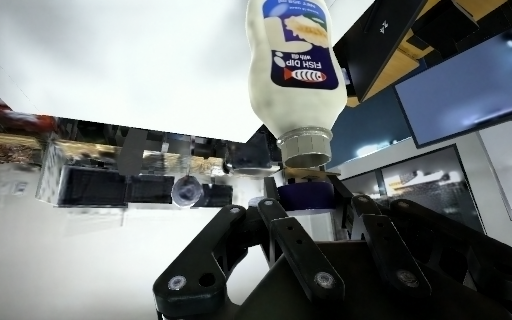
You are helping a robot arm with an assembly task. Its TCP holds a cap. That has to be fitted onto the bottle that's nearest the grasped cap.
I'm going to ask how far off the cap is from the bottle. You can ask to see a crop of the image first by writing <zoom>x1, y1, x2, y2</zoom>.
<zoom>240, 110, 360, 230</zoom>
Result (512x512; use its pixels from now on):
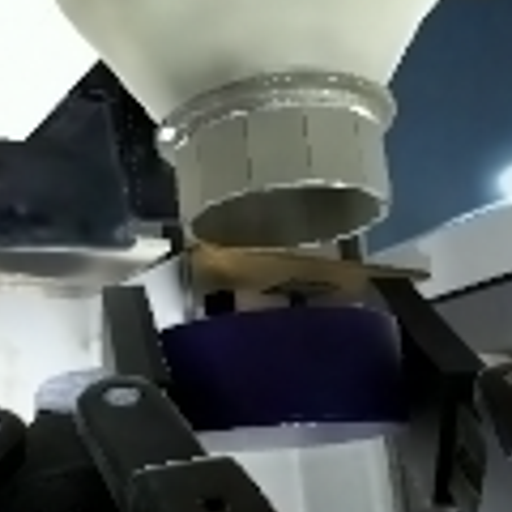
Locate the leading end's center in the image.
(266, 333)
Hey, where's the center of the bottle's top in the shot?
(285, 220)
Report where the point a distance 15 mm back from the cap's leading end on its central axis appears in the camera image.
(276, 426)
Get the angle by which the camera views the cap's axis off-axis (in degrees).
78°
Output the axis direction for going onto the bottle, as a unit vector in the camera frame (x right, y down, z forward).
[-0.04, -0.94, 0.34]
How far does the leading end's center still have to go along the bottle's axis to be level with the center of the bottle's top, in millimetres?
19.1 mm
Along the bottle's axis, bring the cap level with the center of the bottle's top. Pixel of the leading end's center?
(254, 222)
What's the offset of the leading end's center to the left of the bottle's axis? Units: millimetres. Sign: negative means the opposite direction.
5.2
